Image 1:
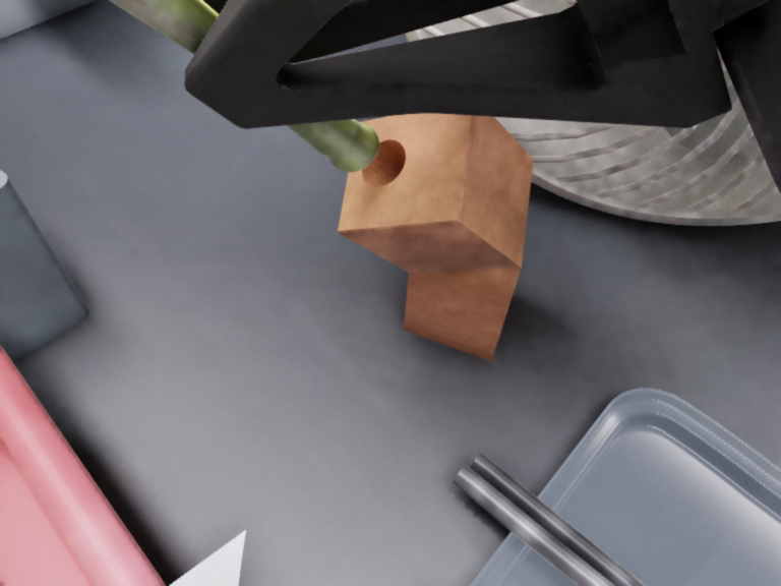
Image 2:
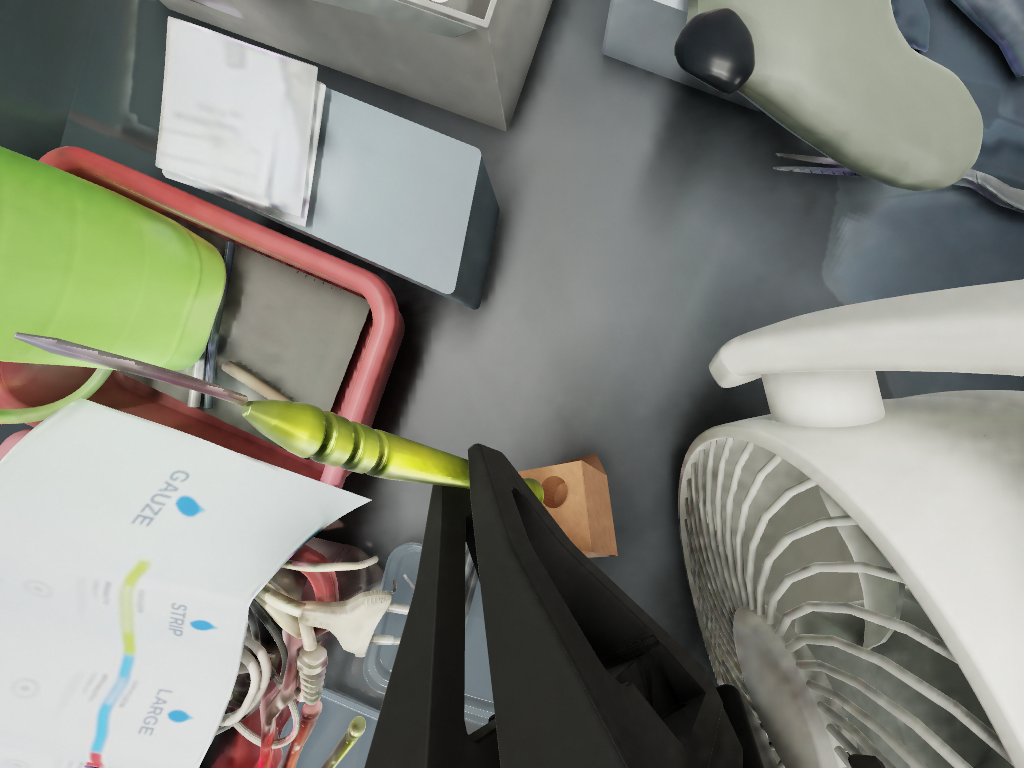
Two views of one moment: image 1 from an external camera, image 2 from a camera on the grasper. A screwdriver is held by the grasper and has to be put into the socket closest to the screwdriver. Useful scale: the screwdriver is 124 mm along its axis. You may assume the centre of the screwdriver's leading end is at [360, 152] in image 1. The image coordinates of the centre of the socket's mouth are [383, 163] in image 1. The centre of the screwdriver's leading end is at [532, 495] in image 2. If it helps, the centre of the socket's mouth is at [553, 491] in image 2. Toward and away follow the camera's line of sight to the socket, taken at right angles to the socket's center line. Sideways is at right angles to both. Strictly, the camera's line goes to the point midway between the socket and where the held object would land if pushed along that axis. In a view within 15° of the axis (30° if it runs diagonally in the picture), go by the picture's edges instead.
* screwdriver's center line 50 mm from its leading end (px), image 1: [171, 8]
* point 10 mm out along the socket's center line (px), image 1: [356, 143]
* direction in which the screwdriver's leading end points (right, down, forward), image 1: [0.54, 0.28, 0.80]
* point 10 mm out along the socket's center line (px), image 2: [541, 487]
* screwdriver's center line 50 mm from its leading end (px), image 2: [440, 471]
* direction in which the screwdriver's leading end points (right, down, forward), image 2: [0.51, 0.35, 0.78]
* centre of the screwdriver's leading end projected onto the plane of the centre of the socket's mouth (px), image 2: [546, 500]
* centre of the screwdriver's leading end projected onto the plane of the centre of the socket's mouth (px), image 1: [391, 175]
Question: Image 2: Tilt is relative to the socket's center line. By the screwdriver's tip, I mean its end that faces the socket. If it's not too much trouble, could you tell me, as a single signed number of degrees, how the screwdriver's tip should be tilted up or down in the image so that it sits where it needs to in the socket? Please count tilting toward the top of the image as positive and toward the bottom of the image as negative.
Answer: -2°
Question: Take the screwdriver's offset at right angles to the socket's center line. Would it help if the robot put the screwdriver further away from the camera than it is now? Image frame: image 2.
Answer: No
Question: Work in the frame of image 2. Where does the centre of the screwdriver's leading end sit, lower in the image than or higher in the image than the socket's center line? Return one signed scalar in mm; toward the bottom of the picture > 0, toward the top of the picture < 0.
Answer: 3.9
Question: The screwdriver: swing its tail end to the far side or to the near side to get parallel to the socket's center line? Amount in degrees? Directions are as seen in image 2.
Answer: 0°
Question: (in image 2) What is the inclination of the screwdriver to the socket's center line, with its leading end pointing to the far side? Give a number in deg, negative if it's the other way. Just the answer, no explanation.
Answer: 0
